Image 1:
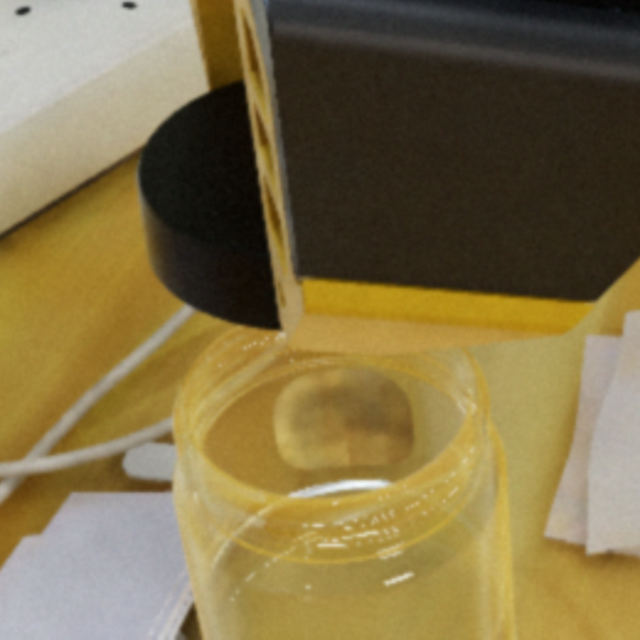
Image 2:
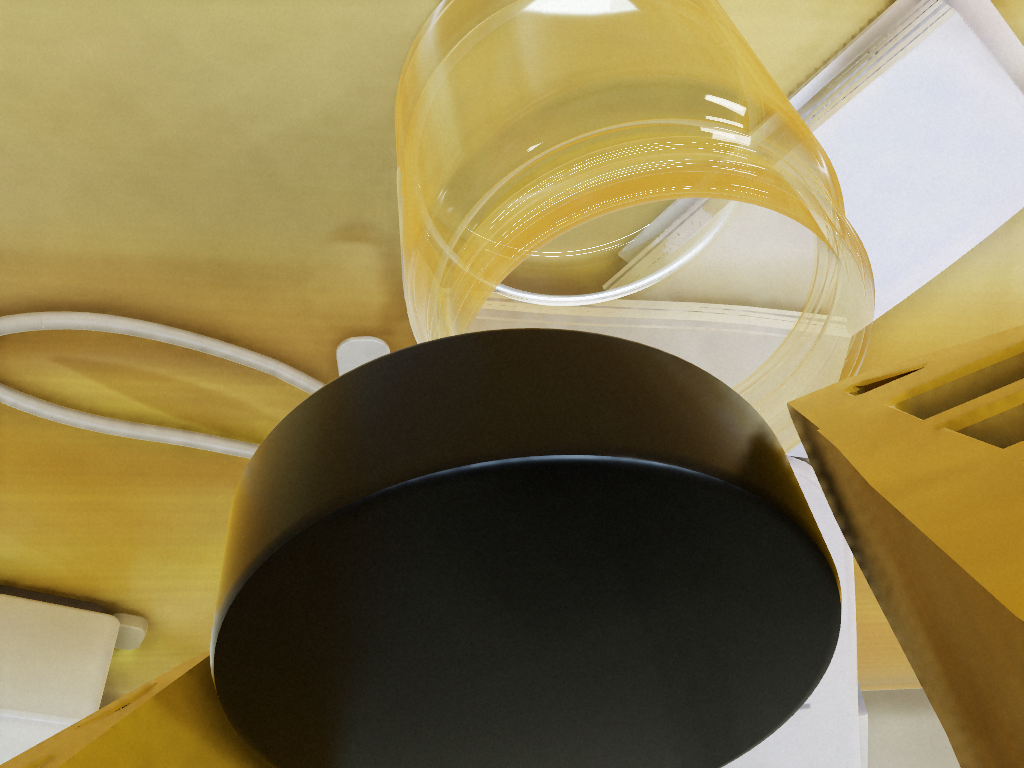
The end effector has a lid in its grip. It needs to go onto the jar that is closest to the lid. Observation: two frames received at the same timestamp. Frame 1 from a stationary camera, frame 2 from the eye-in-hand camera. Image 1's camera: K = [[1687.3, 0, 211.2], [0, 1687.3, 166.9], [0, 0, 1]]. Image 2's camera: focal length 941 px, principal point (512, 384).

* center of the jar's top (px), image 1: (327, 394)
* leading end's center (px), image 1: (316, 231)
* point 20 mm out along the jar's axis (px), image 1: (313, 285)
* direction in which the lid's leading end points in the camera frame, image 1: [0.09, 0.83, 0.56]
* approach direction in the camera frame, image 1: [0.14, 0.82, 0.56]
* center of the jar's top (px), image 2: (657, 372)
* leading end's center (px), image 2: (517, 544)
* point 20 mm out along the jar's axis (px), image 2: (711, 529)
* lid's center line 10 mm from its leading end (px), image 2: (530, 640)
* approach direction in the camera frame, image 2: [-0.12, -0.68, 0.72]
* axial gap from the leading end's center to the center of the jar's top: 16.8 mm
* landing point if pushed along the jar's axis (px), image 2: (496, 411)
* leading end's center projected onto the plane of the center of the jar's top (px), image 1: (327, 320)
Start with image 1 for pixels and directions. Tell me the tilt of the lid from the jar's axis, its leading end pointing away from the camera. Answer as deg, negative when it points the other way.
0
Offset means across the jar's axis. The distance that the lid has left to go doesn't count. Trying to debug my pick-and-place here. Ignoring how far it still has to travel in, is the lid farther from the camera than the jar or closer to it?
Farther
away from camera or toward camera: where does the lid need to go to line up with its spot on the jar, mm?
toward camera, 16.6 mm
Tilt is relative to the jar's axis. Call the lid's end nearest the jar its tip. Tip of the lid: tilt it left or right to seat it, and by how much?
Right by 3°
